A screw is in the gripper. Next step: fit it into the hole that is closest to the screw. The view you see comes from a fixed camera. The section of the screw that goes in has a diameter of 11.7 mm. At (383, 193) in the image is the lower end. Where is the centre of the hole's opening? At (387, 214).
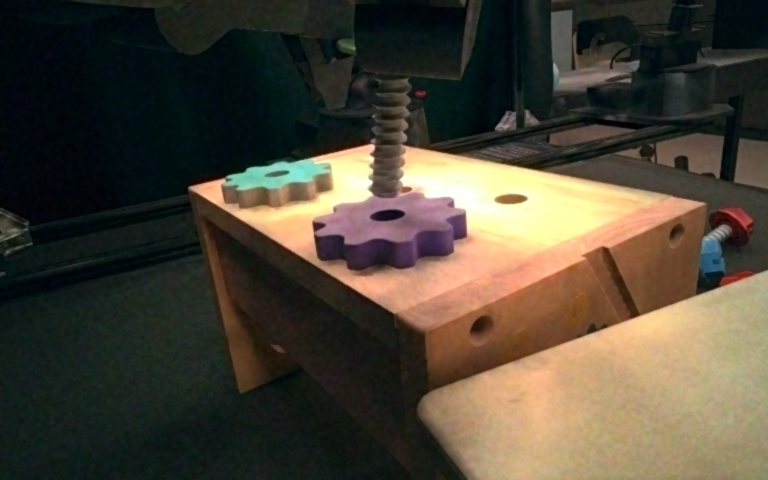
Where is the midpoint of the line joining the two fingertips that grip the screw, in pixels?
(407, 16)

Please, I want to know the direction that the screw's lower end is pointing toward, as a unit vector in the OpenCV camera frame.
[-0.07, 0.89, 0.45]

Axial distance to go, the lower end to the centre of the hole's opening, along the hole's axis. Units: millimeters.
7.9 mm

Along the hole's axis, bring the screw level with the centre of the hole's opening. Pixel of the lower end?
(385, 215)

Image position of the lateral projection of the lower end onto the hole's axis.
(385, 192)

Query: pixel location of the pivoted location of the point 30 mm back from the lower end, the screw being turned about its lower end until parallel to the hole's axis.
(373, 102)

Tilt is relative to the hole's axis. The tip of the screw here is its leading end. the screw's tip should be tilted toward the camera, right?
yes

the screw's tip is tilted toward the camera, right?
no

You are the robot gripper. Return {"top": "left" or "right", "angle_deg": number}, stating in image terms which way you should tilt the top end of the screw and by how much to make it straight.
{"top": "left", "angle_deg": 10}
